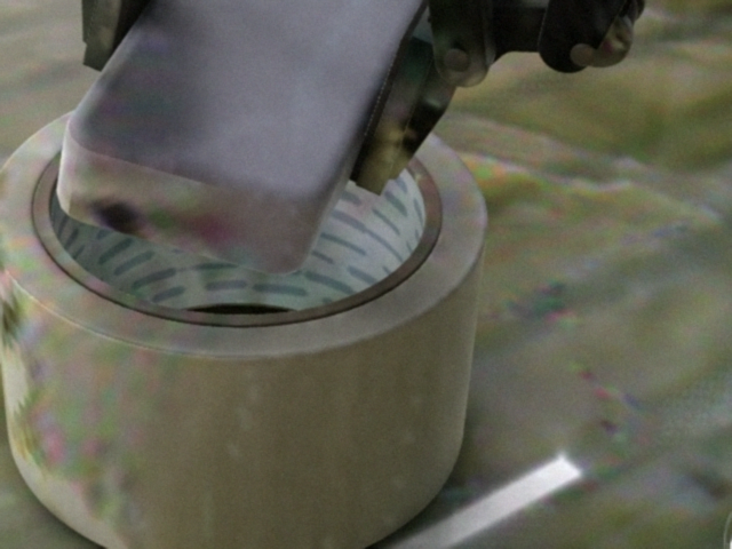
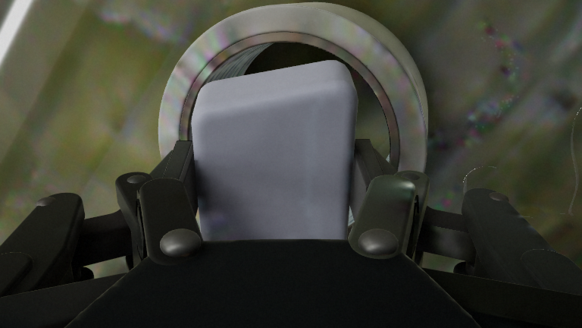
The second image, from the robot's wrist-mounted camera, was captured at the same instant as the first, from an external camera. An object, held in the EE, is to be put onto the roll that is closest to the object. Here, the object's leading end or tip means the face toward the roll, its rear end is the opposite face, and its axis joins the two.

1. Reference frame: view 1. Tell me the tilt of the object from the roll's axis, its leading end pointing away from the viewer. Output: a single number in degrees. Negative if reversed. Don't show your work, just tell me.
17

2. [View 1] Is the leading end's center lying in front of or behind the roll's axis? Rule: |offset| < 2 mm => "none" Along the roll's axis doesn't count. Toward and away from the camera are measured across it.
none

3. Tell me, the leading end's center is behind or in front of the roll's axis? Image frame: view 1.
in front

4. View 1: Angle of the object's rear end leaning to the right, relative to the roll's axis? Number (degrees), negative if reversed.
10

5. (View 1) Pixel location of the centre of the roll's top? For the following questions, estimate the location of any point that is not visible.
(239, 199)

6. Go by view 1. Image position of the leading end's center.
(239, 135)

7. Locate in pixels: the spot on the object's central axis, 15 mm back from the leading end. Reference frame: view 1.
(253, 83)

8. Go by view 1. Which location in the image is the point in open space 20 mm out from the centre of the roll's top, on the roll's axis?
(240, 112)

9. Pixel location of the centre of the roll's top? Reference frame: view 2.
(285, 147)

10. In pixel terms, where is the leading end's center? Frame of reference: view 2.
(274, 160)

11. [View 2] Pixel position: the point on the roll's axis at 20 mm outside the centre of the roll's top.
(270, 162)

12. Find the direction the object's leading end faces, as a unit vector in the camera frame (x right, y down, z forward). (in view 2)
[-0.03, -0.49, 0.87]

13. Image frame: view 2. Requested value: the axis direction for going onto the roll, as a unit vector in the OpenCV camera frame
[0.23, -0.27, 0.93]

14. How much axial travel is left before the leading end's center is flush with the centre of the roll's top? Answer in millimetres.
15 mm

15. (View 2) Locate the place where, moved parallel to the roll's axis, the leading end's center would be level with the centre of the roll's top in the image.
(285, 149)

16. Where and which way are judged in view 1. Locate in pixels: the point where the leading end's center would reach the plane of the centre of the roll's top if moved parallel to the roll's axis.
(238, 200)

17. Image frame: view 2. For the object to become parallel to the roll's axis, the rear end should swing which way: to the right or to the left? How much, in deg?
15° left
